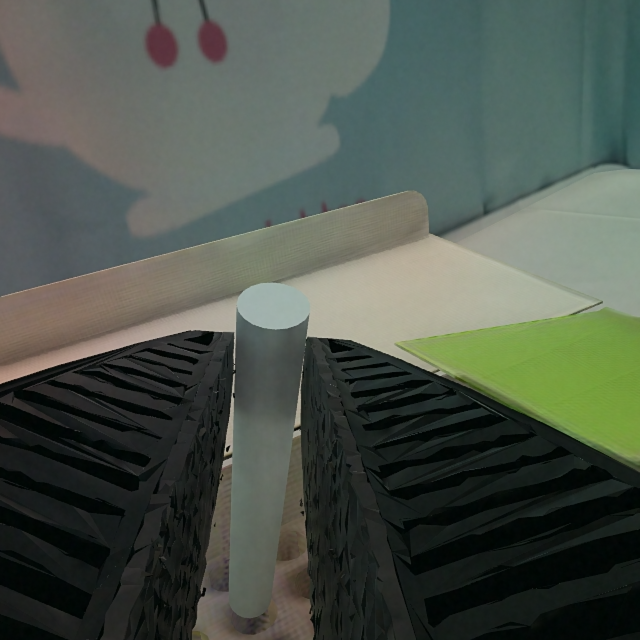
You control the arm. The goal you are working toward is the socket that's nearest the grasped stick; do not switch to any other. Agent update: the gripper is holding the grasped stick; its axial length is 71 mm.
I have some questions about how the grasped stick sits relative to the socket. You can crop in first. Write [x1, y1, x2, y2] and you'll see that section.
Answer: [140, 390, 390, 640]
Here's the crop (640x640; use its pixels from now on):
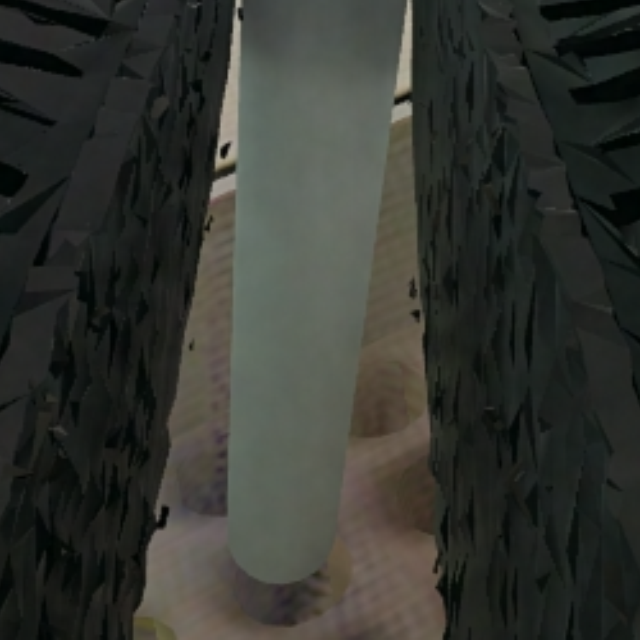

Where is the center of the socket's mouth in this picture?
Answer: [293, 575]

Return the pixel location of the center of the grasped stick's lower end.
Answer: [281, 533]

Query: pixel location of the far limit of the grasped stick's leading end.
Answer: [273, 482]

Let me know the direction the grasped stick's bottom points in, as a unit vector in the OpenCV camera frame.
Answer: [-0.11, 0.76, 0.64]

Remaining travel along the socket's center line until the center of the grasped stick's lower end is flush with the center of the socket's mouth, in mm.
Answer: 4.5 mm

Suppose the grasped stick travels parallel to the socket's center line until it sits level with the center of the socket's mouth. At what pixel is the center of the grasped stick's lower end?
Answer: [290, 578]

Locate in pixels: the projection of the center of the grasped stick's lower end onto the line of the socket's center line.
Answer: [284, 531]

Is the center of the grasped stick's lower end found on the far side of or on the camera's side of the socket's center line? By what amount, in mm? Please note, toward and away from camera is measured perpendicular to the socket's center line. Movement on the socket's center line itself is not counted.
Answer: Camera's side, 0.1 mm

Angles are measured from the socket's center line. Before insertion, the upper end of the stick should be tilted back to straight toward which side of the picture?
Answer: Left

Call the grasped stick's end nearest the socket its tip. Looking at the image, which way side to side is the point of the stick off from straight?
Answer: Left

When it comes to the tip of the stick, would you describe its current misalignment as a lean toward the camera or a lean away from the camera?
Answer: Away

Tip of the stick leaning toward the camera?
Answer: No
